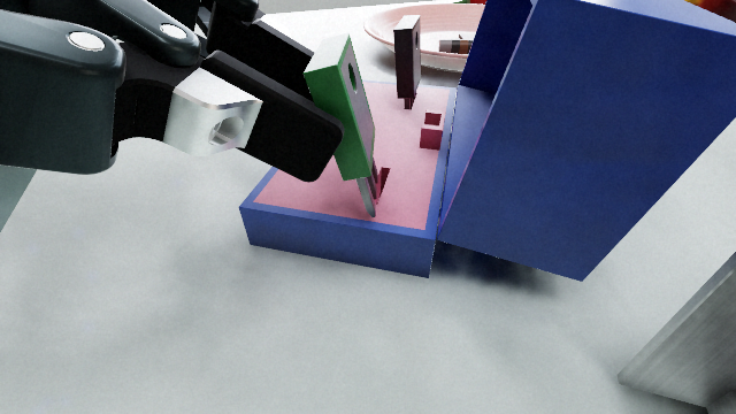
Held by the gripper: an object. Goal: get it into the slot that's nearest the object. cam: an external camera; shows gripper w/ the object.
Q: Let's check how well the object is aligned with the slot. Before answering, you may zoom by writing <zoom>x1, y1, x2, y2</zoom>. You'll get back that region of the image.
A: <zoom>220, 0, 520, 300</zoom>
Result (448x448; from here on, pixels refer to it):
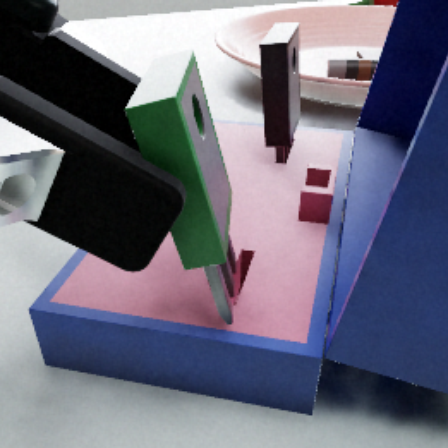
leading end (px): (232, 296)
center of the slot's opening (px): (238, 275)
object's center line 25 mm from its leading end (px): (204, 209)
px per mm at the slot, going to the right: 3.8
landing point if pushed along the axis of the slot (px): (232, 300)
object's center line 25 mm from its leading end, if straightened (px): (233, 207)
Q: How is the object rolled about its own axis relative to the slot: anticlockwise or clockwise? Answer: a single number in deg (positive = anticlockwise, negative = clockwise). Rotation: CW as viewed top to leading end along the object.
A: 10
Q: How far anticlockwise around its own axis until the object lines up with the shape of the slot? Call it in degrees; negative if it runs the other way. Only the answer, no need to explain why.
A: -10
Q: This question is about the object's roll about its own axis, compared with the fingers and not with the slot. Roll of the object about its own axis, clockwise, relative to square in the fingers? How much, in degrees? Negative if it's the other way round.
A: -2
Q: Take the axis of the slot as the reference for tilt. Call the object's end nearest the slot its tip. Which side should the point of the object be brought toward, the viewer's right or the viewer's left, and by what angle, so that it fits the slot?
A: The viewer's left, 15°
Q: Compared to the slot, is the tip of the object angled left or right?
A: Right.
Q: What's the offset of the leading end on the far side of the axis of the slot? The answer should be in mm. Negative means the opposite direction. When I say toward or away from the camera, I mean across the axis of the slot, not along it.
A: -10.7
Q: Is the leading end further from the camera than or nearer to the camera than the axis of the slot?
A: nearer
